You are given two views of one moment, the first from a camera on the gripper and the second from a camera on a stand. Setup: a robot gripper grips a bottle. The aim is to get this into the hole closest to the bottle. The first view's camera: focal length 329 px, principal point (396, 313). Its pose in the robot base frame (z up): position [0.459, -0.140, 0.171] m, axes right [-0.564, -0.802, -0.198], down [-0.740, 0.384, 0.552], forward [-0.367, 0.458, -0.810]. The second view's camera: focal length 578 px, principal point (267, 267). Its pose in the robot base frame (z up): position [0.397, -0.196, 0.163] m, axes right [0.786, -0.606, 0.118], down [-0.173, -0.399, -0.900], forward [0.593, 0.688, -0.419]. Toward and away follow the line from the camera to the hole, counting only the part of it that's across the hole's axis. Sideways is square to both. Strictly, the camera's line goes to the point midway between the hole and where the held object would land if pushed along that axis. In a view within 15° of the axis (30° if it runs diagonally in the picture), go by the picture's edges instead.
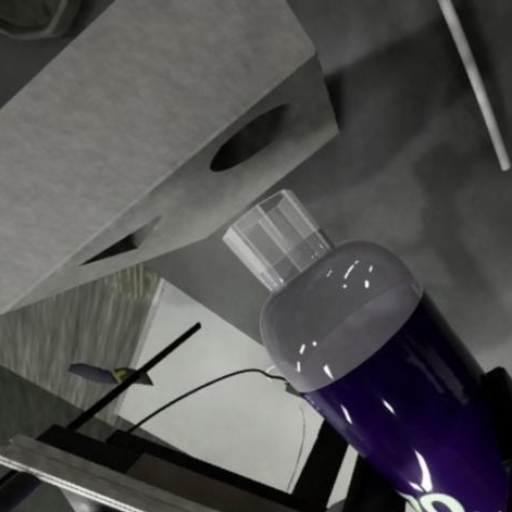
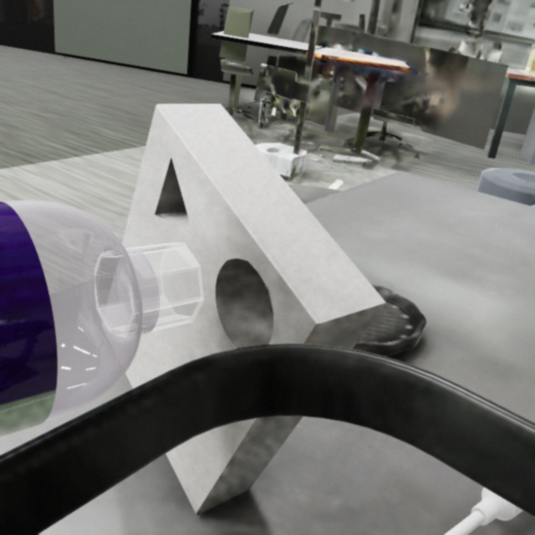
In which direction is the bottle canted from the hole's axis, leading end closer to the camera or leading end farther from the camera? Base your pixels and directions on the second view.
Farther
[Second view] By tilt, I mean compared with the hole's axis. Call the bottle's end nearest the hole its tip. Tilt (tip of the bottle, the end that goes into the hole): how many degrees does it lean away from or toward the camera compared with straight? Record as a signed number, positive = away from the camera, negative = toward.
3.7°
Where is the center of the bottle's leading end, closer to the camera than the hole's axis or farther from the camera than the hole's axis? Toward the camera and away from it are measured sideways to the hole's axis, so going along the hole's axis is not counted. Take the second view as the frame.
Farther
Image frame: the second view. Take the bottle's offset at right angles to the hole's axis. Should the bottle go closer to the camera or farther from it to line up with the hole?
Closer
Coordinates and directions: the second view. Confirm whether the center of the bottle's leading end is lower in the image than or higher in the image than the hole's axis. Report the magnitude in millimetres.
10.0 mm higher
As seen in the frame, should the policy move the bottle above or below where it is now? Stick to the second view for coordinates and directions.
Below
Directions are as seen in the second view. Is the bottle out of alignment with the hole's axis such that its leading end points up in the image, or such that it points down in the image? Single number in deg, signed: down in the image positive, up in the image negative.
1.5
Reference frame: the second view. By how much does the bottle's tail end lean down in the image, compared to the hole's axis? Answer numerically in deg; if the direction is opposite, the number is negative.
-1.5
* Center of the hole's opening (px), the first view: (254, 139)
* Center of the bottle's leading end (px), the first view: (257, 213)
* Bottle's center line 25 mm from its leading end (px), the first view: (320, 288)
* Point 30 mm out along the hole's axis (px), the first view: (332, 239)
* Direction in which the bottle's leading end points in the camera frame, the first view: [-0.58, -0.75, -0.30]
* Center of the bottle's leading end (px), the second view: (180, 282)
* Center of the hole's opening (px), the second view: (242, 306)
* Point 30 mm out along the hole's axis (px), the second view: (138, 333)
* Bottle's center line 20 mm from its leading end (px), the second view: (107, 295)
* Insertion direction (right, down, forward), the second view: [0.79, -0.17, 0.59]
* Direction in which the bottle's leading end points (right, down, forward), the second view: [0.75, -0.14, 0.64]
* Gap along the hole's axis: 13.5 mm
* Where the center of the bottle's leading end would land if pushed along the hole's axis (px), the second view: (223, 272)
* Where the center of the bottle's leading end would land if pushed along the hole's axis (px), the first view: (218, 167)
